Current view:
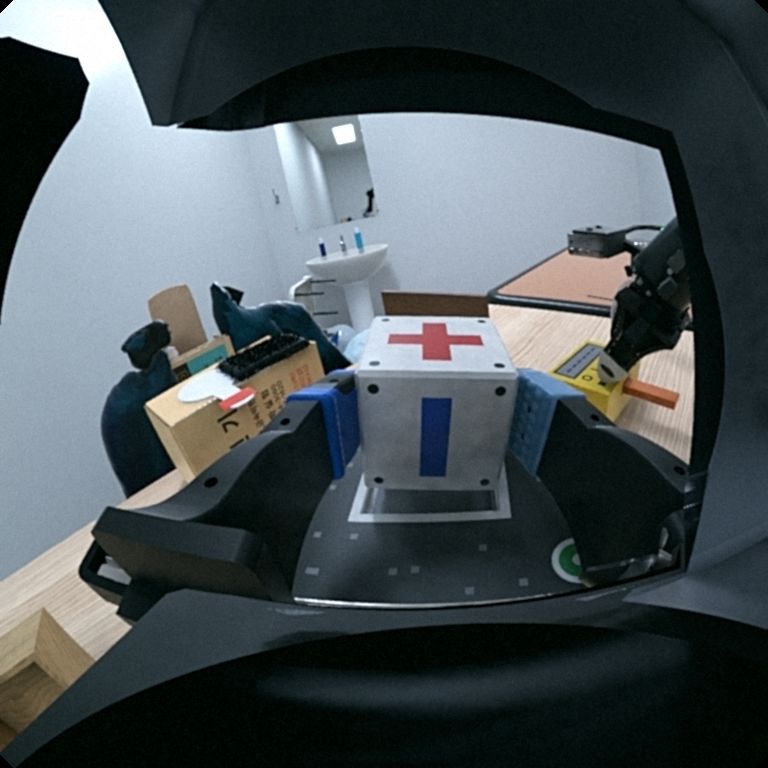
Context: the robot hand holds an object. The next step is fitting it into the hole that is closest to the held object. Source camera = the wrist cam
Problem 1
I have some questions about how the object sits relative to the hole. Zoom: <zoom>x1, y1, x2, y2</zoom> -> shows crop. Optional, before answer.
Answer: <zoom>300, 290, 570, 560</zoom>
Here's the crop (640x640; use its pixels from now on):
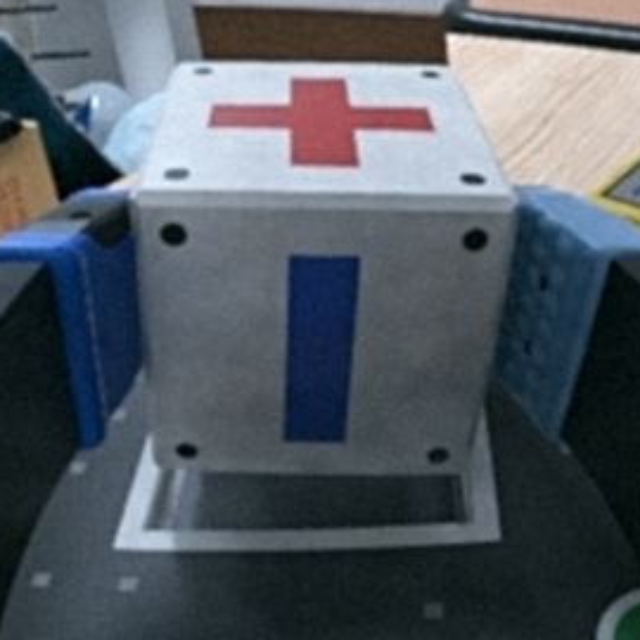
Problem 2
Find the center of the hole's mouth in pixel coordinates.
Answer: (314, 419)
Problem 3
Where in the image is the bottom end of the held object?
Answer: (310, 377)
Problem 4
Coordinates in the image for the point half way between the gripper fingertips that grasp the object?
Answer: (315, 223)
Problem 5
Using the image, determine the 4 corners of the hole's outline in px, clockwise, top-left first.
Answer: (196, 341), (450, 324), (470, 521), (143, 529)
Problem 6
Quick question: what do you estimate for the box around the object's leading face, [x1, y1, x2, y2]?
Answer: [152, 294, 468, 480]
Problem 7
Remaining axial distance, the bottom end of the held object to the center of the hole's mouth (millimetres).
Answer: 6.0 mm
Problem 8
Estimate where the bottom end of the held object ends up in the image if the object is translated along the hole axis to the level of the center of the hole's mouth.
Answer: (314, 404)
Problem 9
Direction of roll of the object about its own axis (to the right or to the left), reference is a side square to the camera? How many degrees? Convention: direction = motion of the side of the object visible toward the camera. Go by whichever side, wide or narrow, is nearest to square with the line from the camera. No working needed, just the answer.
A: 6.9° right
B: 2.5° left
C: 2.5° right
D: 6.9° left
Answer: C
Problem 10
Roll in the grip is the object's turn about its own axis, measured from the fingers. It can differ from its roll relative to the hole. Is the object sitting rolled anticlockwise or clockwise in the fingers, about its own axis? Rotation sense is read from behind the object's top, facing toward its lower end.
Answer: Clockwise
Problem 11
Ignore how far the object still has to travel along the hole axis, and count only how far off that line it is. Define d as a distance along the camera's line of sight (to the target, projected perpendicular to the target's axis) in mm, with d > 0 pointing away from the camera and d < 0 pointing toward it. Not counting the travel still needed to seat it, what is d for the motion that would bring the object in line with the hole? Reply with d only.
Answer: -4.1
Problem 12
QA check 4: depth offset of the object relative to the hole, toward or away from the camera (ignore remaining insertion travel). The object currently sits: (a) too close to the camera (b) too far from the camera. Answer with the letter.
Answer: b
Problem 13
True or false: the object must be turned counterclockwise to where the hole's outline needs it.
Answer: False
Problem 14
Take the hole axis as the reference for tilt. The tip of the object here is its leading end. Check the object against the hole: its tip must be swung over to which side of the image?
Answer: Right
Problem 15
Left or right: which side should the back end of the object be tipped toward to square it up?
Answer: Left
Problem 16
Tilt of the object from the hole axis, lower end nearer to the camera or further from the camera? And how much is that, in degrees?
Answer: Further, 2.4°
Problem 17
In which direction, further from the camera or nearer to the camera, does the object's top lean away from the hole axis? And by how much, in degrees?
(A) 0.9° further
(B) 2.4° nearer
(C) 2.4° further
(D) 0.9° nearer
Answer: B
